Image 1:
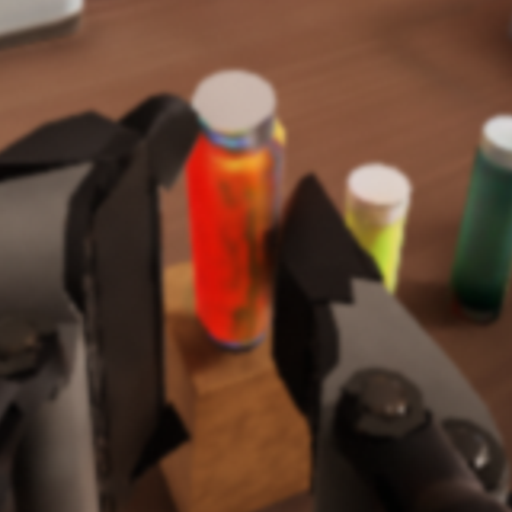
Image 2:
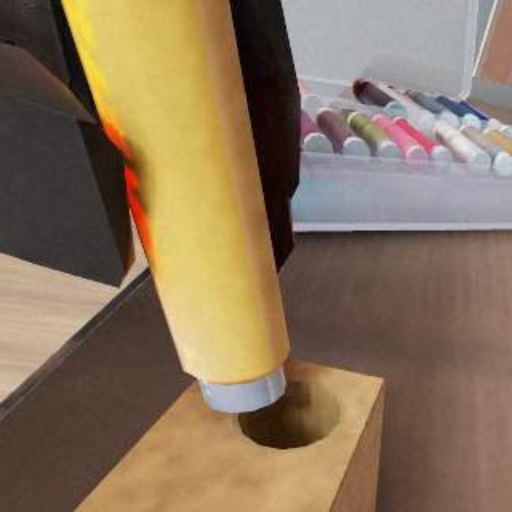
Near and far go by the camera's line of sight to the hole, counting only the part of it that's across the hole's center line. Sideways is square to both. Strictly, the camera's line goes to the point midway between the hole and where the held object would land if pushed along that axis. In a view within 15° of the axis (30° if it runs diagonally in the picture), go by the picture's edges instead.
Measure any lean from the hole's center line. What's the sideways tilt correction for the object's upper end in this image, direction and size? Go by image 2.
Right, 2.8°
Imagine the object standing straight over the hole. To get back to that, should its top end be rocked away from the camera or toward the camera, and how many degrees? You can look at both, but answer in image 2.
Toward the camera, 10.5 degrees.
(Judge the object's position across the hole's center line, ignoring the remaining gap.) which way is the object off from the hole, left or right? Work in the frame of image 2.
left
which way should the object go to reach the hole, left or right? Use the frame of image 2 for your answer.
right
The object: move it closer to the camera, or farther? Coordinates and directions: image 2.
Closer
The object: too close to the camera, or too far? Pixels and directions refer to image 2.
Too far
